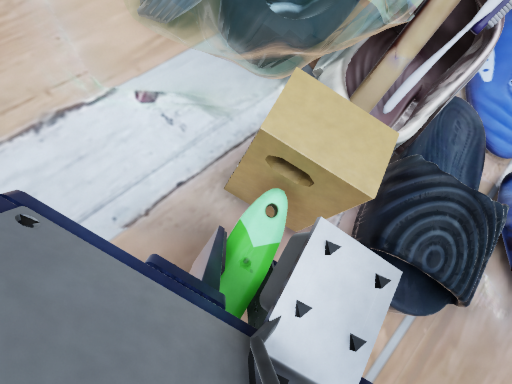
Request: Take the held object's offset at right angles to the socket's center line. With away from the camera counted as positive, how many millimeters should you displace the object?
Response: -17.2 mm

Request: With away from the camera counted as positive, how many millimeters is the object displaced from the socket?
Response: 17.2 mm

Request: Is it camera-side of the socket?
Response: No.
